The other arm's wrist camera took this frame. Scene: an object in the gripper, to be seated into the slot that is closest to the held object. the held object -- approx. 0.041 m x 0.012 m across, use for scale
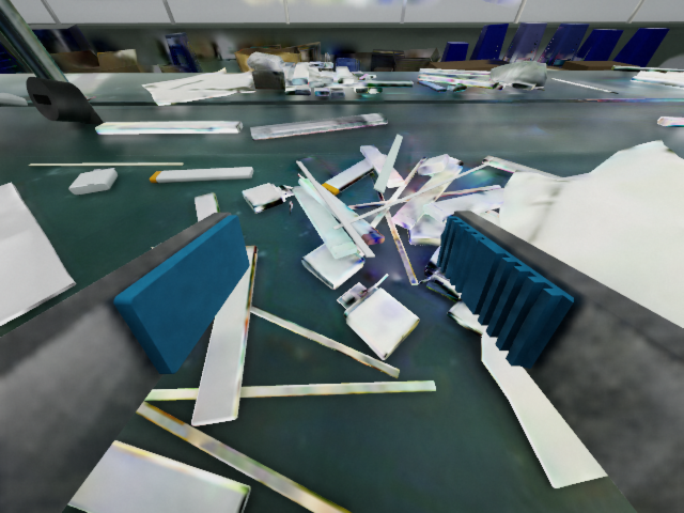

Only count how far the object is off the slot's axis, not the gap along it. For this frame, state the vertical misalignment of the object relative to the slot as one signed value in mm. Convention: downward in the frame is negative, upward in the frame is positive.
-4 mm
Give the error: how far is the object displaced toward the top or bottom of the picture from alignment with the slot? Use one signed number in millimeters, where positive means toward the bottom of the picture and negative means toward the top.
+4 mm
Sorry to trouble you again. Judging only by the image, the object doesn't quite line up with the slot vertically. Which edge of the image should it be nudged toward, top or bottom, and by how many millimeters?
Top, 4 mm
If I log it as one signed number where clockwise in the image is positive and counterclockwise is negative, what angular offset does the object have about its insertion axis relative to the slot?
8°
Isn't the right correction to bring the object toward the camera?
No
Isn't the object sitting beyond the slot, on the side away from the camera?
No
